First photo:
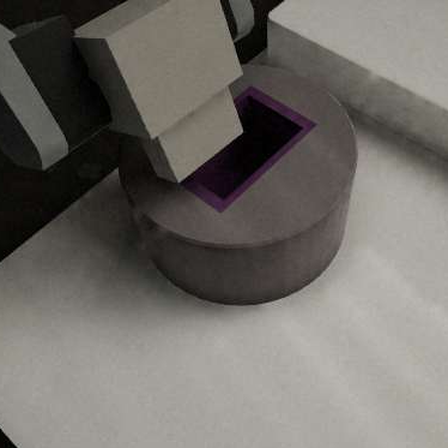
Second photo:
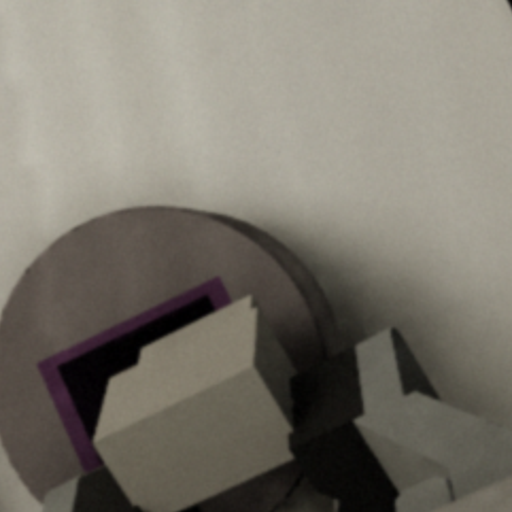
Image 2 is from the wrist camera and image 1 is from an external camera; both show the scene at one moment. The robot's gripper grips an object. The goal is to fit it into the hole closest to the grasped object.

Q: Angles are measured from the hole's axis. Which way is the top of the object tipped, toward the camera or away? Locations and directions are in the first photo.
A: away

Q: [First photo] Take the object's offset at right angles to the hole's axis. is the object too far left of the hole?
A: yes

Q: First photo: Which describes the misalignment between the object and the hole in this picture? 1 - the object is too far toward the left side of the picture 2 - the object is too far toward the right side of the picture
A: 1

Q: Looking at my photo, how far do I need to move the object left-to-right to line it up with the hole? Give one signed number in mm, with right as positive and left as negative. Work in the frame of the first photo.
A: +8 mm

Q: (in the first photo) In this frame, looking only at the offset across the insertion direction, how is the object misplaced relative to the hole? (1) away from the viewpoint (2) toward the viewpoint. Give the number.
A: 2

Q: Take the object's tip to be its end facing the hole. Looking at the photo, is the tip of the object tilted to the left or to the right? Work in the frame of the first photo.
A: To the right.
